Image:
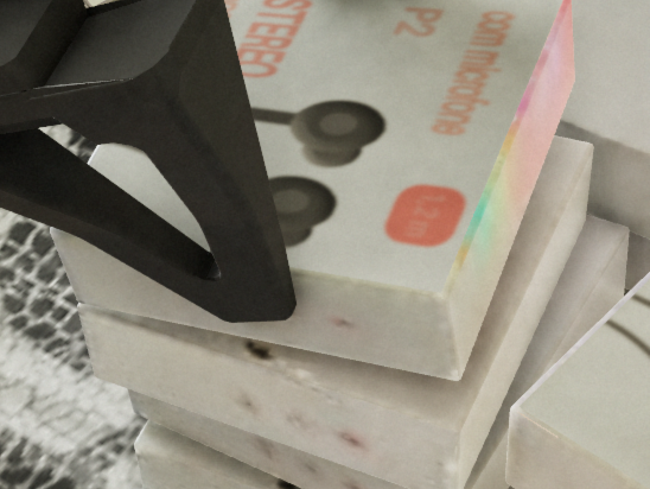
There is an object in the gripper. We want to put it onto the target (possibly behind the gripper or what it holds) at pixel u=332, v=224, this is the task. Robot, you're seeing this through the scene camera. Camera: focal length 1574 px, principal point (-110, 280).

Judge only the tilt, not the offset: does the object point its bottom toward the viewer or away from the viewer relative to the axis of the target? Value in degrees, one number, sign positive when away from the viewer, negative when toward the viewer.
-1

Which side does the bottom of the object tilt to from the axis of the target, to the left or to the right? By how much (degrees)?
right, 6°

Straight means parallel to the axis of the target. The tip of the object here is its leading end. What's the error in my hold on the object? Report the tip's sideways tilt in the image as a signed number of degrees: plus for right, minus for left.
6°

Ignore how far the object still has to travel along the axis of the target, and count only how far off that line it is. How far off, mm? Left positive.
1 mm

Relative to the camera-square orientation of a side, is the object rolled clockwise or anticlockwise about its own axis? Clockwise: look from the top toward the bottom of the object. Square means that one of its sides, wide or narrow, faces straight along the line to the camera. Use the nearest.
clockwise

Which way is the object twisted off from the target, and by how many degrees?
Counterclockwise, 3°

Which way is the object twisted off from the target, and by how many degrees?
Counterclockwise, 3°
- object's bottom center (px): (323, 195)
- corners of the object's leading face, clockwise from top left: (217, 48), (577, 80), (460, 383), (75, 307)
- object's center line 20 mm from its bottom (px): (307, 122)
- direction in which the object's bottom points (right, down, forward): [0.34, 0.64, 0.69]
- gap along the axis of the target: 9 mm
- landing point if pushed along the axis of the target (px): (326, 226)
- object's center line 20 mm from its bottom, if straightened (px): (318, 122)
